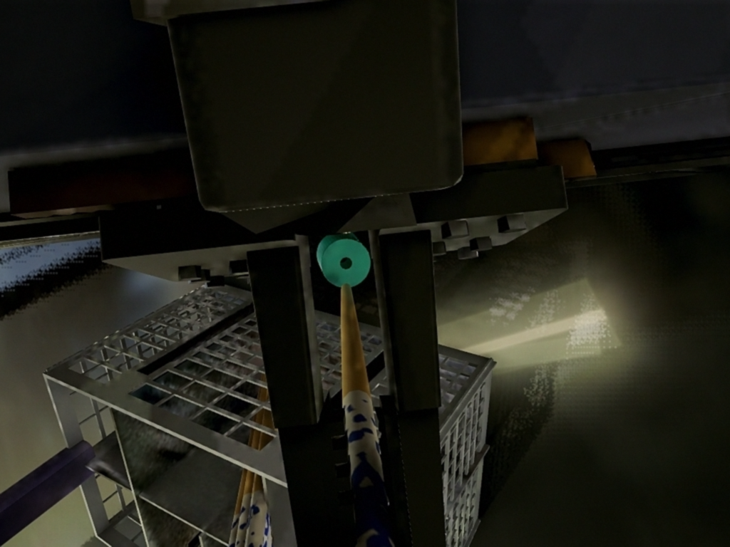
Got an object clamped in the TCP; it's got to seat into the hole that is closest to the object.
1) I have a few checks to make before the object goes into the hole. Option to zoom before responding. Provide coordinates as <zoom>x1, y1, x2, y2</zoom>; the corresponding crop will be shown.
<zoom>280, 220, 380, 320</zoom>
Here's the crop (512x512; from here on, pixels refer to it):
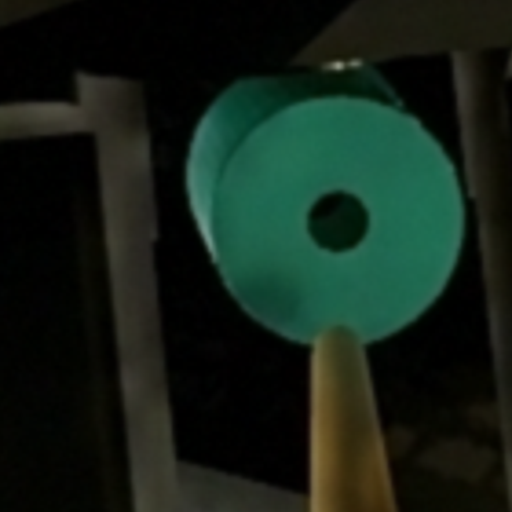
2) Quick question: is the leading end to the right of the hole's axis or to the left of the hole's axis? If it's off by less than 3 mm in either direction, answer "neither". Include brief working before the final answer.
Leading end at [337, 348], hole at [338, 222]
Gap along the axis ≈ 14.3 mm
Pushed straight in, it lands at [321, 320]
Its miss has a component of 17.1 px to the left
Scale that way ≈ 10.32 px/mm
Offset = 17.1 / 10.32 = 1.7 mm
So: neither
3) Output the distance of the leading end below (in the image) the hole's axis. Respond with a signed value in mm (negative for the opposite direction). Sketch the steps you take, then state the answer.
Leading end at [337, 348], hole at [338, 222]
Gap along the axis ≈ 14.3 mm
Pushed straight in, it lands at [321, 320]
Its miss has a component of 98.5 px toward the bottom of the picture
Scale that way ≈ 10.23 px/mm
Offset = 98.5 / 10.23 = 9.6 mm
So: 9.6
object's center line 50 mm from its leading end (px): [349, 472]
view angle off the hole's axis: 11 degrees
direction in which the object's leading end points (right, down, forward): [-0.05, -0.17, 0.98]
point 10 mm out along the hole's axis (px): [349, 237]
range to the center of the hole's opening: 30.9 cm
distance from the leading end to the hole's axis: 9.8 mm
